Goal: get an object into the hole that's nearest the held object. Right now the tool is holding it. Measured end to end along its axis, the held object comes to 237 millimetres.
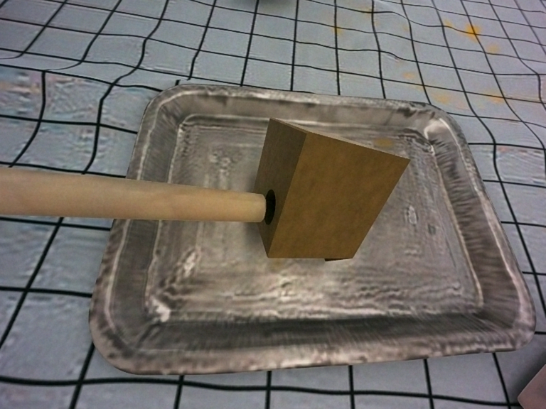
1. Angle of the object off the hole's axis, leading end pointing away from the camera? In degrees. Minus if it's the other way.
-4

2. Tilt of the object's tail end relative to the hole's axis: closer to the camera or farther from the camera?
Farther

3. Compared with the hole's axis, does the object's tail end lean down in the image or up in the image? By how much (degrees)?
Down, 1°

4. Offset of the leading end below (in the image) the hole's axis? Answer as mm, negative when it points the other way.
0.8

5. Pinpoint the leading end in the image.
(263,208)

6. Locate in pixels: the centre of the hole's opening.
(269,207)

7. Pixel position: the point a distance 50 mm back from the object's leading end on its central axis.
(123,197)

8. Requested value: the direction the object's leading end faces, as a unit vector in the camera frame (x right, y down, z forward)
[0.96, 0.08, 0.27]

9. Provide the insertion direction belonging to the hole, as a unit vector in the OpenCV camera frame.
[0.93, 0.10, 0.34]

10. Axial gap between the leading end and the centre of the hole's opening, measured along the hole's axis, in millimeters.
2.9 mm

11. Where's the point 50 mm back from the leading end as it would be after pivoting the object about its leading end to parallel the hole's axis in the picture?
(118,193)

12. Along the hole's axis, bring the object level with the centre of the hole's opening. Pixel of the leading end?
(269,209)
